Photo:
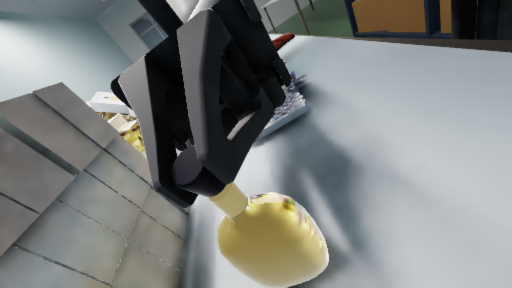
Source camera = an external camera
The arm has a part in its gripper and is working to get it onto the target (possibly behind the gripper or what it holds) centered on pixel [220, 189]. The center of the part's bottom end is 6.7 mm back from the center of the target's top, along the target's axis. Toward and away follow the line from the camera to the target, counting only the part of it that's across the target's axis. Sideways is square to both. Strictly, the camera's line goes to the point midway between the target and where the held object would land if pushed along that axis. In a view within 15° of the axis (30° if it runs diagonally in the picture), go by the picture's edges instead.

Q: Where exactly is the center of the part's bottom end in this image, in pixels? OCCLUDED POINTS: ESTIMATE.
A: [213, 177]

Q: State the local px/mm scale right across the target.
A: 2.6

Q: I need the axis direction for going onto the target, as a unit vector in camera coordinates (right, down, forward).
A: [0.50, 0.71, 0.50]

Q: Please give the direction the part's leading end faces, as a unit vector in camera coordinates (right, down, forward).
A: [0.43, 0.42, 0.80]

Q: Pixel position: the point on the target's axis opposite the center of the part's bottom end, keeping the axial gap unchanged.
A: [210, 178]

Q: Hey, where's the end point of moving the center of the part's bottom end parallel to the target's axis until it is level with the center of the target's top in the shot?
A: [223, 187]

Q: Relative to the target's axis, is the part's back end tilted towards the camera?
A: Yes

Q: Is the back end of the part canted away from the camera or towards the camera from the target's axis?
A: Towards

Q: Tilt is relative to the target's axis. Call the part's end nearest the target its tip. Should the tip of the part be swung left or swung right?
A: It should be swung left.

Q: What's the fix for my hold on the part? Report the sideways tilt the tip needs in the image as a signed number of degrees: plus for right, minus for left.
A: -13°
